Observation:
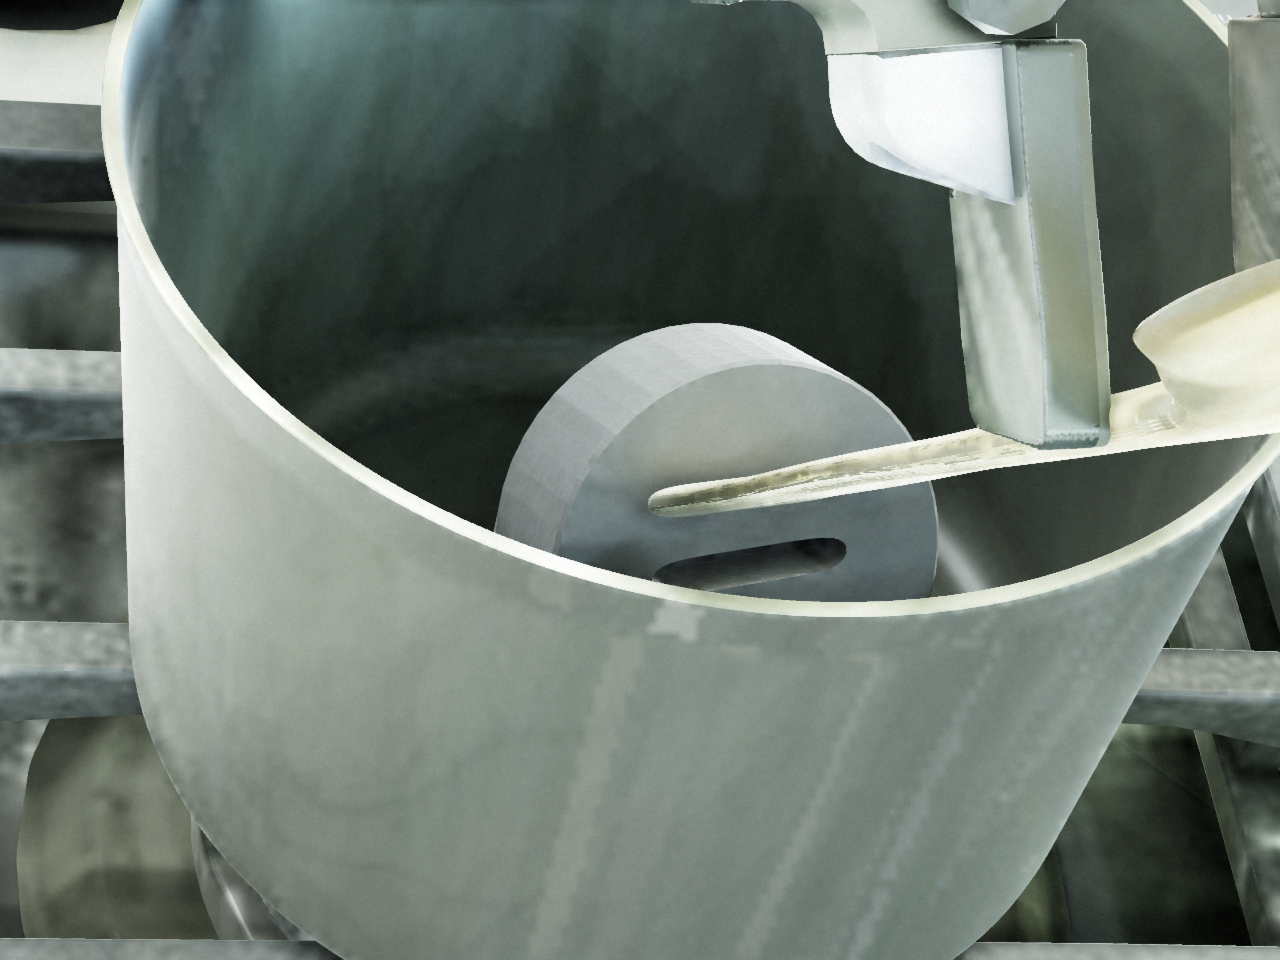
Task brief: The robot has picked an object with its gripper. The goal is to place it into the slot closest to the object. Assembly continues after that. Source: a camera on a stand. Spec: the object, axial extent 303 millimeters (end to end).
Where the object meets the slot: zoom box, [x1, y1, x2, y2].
[310, 110, 1040, 840]
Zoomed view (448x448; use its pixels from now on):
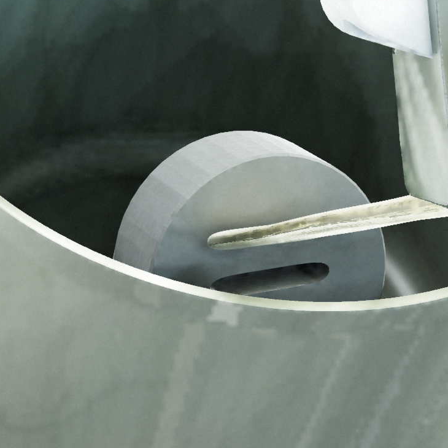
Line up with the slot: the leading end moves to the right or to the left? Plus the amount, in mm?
2.6 mm right
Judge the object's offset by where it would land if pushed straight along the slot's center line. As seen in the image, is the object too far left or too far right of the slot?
Too far left
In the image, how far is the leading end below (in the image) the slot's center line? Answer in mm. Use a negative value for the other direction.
-11.8
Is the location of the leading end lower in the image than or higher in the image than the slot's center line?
Higher
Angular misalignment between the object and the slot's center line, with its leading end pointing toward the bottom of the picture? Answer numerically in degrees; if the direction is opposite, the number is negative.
20
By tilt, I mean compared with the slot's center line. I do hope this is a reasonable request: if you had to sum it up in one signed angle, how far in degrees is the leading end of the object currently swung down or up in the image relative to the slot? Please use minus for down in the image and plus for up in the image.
-20°
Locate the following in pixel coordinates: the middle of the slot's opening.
(269, 280)
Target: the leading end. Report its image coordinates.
(265, 235)
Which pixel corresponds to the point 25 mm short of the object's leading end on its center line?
(296, 227)
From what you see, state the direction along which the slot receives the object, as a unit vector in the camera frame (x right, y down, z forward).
[-0.37, -0.26, 0.89]
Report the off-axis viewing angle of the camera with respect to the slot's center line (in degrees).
29
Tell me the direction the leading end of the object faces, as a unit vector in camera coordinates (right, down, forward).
[-0.24, 0.07, 0.97]
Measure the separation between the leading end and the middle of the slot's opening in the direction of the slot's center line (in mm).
3.4
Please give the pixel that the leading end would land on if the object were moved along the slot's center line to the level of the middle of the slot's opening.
(259, 231)
